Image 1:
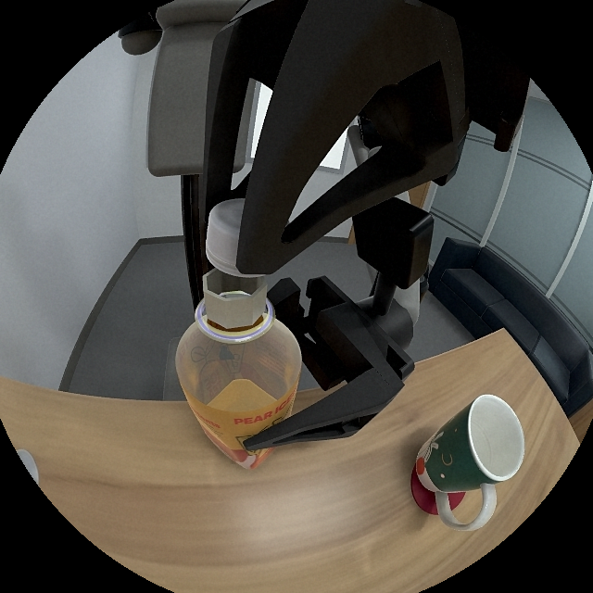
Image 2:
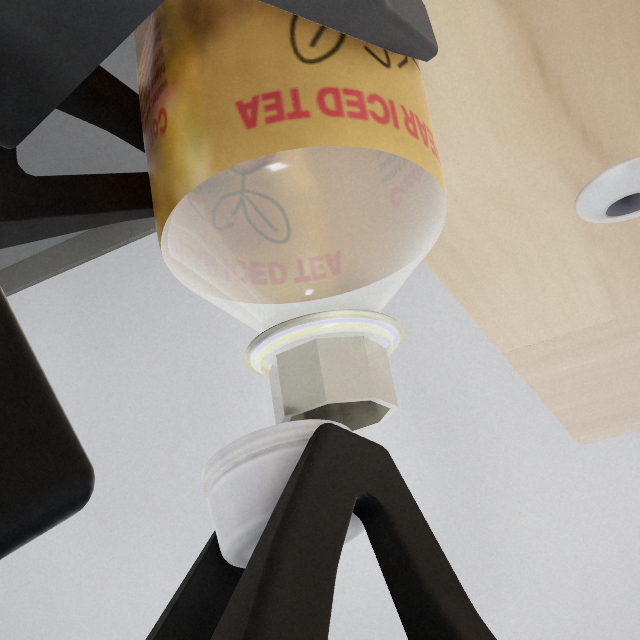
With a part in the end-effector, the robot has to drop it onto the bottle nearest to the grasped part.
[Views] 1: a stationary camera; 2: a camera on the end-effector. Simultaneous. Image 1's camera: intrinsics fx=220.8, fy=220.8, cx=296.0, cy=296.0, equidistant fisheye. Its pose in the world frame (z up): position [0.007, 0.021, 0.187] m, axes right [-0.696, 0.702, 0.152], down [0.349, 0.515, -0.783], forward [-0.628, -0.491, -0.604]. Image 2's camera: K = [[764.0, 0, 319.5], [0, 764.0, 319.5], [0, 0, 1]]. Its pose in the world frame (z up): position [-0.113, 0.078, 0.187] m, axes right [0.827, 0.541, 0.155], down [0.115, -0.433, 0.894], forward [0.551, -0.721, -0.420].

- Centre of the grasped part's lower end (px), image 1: (244, 250)
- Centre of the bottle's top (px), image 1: (234, 280)
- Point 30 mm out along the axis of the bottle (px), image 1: (235, 195)
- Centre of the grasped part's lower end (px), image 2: (279, 459)
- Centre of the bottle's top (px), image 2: (337, 419)
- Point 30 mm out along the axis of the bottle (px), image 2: (365, 580)
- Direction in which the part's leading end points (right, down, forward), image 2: [-0.27, -0.79, 0.54]
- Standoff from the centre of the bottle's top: 5.8 mm
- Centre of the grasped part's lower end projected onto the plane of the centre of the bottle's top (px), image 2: (275, 430)
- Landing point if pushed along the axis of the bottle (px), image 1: (244, 263)

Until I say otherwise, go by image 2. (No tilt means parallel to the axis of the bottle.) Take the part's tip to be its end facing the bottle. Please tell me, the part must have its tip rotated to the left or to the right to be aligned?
To the right.

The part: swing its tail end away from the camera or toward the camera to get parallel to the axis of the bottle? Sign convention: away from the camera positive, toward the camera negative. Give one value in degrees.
9
